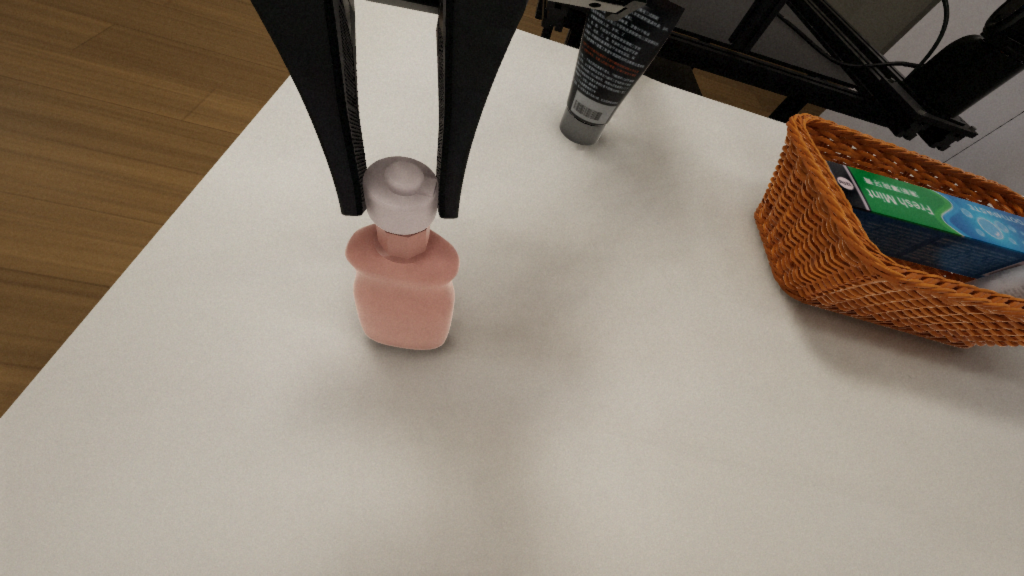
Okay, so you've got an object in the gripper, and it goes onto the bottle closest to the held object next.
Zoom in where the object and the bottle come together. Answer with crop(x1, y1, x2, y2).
crop(350, 180, 460, 290)
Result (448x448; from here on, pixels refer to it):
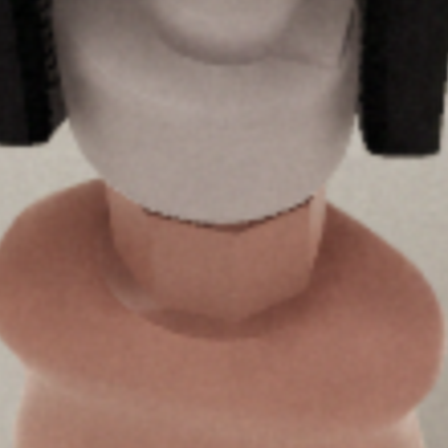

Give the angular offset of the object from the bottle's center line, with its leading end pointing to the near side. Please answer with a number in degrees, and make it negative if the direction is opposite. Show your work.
If it were straight, the object would be seen about 43° from end-on
It's seen about 39° from end-on
Its rear end leans 43 - 39 = 4° to the near side, so its leading end points to the far side
Final answer: -4

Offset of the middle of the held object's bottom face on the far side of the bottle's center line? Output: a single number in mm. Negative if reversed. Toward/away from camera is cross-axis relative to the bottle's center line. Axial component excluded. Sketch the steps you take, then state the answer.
Leading end at [214, 116], bottle at [217, 148]
Gap along the axis ≈ 1.0 mm
Pushed straight on, it lands at [214, 124]
Its miss has a component of 24.8 px to the far side
Scale that way ≈ 8.11 px/mm
Offset = 24.8 / 8.11 = 3.1 mm
Final answer: 3.1
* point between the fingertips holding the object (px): [217, 132]
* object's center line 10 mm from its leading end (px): [211, 42]
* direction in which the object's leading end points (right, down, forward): [-0.25, 0.46, 0.86]
